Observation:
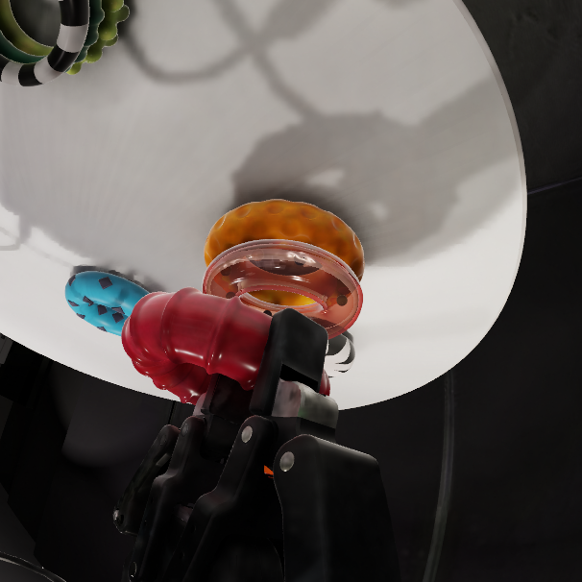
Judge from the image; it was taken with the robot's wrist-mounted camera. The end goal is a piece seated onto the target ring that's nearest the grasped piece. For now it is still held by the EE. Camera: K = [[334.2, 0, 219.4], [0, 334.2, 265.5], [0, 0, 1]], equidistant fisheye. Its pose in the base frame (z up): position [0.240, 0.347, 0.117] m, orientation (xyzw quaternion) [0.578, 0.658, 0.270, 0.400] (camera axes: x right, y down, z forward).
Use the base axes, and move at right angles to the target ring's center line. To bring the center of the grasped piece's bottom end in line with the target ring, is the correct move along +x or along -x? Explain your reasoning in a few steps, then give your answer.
Move right ≈ 19.3 mm, along [-0.04, 1.00, 0.00]
Move to the far side ≈ 3.3 mm, along [1.00, 0.04, 0.00]
x: 19.3 × -0.04 + 3.3 × 1.0 = 2.5 mm
Answer: +x

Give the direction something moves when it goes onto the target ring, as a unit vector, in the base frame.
[0.00, 0.00, -1.00]

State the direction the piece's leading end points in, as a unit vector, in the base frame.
[0.08, 0.16, -0.98]

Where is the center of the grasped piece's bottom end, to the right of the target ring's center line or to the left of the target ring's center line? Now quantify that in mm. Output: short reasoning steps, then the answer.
Leading end at (233, 340), target ring at (278, 318)
Gap along the axis ≈ 16.6 mm
Pushed straight on, it lands at (240, 309)
Its miss has a component of 39.1 px left
Scale that way ≈ 2.02 px/mm
Offset = 39.1 / 2.02 = 19.4 mm
Answer: left, 19.4 mm

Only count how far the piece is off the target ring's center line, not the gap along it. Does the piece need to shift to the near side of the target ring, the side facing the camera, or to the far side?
far

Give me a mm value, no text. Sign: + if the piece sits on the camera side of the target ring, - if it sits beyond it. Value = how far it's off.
3.3

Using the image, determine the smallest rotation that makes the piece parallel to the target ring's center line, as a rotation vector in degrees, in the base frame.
[-9, 5, 0]

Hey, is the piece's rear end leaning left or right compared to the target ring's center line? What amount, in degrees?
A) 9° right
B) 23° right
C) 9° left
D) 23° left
C

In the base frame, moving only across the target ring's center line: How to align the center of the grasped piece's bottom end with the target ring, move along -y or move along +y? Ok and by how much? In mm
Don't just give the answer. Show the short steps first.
Move right ≈ 19.3 mm, along [-0.04, 1.00, 0.00]
Move to the far side ≈ 3.3 mm, along [1.00, 0.04, 0.00]
y: 19.3 × 1.0 + 3.3 × 0.04 = 19.4 mm
Answer: +y, 19.4 mm

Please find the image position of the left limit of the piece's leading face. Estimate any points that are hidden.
(157, 313)

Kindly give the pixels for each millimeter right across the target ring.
2.0

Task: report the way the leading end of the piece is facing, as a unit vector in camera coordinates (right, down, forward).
[0.36, -0.73, 0.58]

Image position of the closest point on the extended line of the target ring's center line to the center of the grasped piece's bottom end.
(273, 349)

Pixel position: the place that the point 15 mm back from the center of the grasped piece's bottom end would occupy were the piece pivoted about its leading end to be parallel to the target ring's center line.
(227, 370)

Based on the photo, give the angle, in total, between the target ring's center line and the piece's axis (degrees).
10°
